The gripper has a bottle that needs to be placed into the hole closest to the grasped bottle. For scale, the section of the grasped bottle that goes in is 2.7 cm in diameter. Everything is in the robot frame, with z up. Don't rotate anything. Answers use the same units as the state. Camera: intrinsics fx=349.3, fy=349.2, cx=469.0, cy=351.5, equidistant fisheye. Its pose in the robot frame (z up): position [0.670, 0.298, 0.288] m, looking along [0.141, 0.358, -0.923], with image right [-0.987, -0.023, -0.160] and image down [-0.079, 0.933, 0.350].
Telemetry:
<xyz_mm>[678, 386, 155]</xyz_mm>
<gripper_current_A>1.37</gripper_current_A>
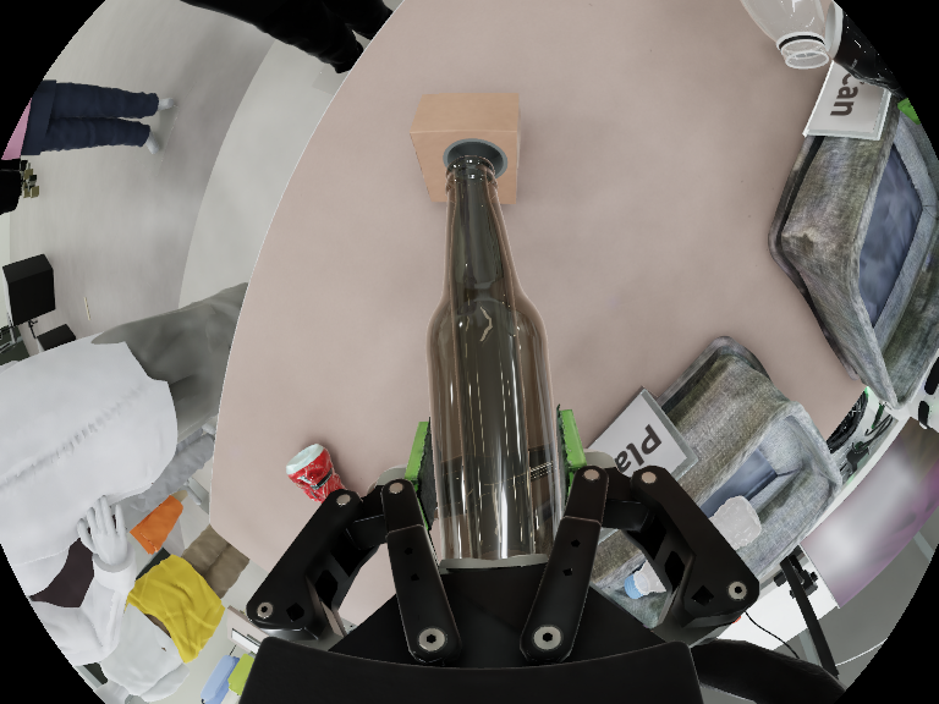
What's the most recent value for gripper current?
1.37 A
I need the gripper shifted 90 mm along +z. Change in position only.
[0, 0, 90]
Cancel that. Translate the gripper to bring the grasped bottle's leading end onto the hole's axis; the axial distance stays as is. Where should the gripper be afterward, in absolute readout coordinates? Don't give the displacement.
[675, 385, 156]
